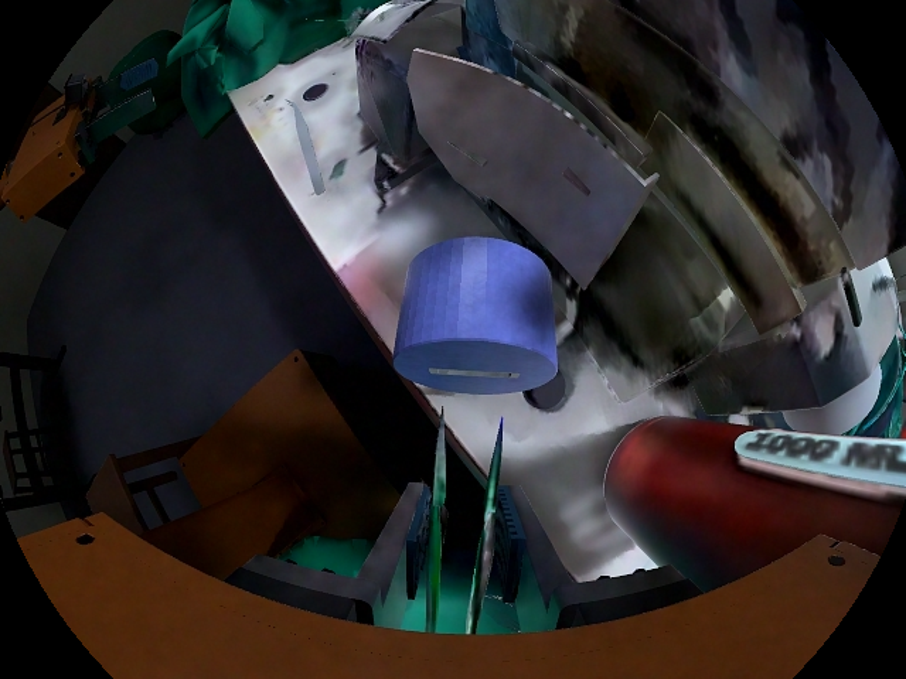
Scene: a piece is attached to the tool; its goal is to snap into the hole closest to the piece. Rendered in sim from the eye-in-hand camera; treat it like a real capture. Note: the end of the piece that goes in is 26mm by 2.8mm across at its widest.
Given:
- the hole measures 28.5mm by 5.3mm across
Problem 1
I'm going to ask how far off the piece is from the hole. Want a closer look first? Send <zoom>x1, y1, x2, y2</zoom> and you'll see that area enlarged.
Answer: <zoom>310, 329, 660, 679</zoom>
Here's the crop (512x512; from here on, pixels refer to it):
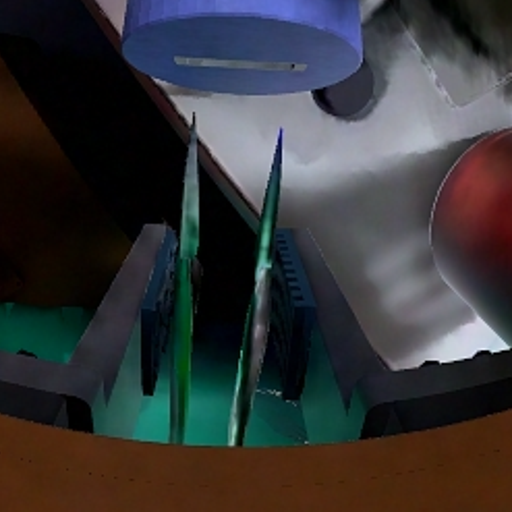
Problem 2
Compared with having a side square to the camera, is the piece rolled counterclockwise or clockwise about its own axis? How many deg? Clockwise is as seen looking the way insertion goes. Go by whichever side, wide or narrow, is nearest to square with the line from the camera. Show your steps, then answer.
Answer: Across its leading end, its midline runs from (194, 111) to (282, 122)
Square to the camera, that would run from (193, 113) to (283, 120)
So it's rolled about 12° clockwise
Answer: Clockwise, 12 deg
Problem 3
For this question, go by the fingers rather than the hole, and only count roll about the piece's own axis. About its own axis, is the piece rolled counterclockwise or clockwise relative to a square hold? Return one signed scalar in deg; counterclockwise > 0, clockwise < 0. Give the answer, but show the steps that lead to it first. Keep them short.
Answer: Across its leading end, its midline runs from (194, 111) to (282, 122)
Square in the fingers, that would run from (193, 113) to (283, 120)
So it's rolled about 11° clockwise
Answer: -11
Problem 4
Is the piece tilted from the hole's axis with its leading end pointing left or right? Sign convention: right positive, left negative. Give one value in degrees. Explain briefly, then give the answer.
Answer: Leading end at (238, 117)
50 mm back along its center line: (222, 300)
If it were straight, that would be at (226, 301)
The difference has a component of 4.4 px left
At about 3.89 px/mm, that's 4.4 / 3.89 = 1.1 mm
Its back end leans asin(1.1 / 50) = 1° that way, so its leading end points right
Answer: +1
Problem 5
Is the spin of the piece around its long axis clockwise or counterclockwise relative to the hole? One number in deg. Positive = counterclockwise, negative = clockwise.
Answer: -12
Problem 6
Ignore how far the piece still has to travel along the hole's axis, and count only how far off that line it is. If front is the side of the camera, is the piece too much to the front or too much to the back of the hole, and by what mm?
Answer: Too much to the back, 7.8 mm.
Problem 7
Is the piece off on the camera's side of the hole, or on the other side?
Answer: the other side
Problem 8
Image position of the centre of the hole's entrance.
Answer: (240, 64)
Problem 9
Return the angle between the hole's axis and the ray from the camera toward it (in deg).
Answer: 72 deg
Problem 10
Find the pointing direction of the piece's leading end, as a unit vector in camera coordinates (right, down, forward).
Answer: [0.09, -0.91, 0.40]
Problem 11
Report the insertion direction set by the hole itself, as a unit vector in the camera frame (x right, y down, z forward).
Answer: [0.07, -0.91, 0.41]
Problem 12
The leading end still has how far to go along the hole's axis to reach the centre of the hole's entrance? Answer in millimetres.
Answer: 12.6 mm
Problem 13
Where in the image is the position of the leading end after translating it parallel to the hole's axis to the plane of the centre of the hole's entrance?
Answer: (241, 73)
